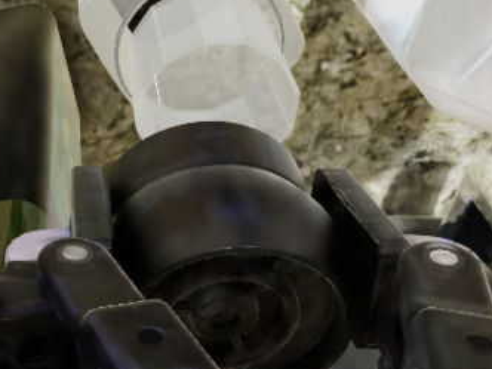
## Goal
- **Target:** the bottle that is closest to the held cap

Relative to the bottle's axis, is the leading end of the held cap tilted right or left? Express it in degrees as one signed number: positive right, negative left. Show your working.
Leading end at (198, 205)
30 mm back along its center line: (220, 302)
If it were straight, that would be at (219, 298)
The difference has a component of 0.7 px right
At about 5.09 px/mm, that's 0.7 / 5.09 = 0.1 mm
Its tail end leans asin(0.1 / 30) = 0° that way
=> 0
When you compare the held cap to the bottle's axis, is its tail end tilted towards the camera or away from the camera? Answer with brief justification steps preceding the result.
If it were straight, the held cap would be seen about 39° from end-on
It's seen about 41° from end-on
Its tail end leans 41 - 39 = 2° away from the camera, so its leading end points towards the camera
=> away
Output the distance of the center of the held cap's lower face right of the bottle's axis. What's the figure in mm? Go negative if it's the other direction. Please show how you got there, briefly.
Leading end at (198, 205), bottle at (217, 112)
Gap along the axis ≈ 28.6 mm
Pushed straight on, it lands at (182, 137)
Its miss has a component of 39.6 px left
Scale that way ≈ 3.98 px/mm
Offset = 39.6 / 3.98 = 9.9 mm
=> -9.9
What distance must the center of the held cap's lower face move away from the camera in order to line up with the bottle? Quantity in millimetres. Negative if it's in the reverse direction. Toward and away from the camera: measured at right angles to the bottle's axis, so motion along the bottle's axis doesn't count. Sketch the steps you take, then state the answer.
Leading end at (198, 205), bottle at (217, 112)
Gap along the axis ≈ 28.6 mm
Pushed straight on, it lands at (182, 137)
Its miss has a component of 15.1 px away from the camera
Scale that way ≈ 3.24 px/mm
Offset = 15.1 / 3.24 = 4.7 mm
=> -4.7
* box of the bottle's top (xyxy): [136, 38, 299, 176]
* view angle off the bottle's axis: 33 degrees
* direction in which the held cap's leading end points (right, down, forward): [0.00, -0.63, 0.78]
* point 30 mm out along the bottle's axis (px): (238, 182)
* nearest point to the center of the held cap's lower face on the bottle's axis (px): (237, 178)
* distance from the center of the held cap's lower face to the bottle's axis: 11.0 mm
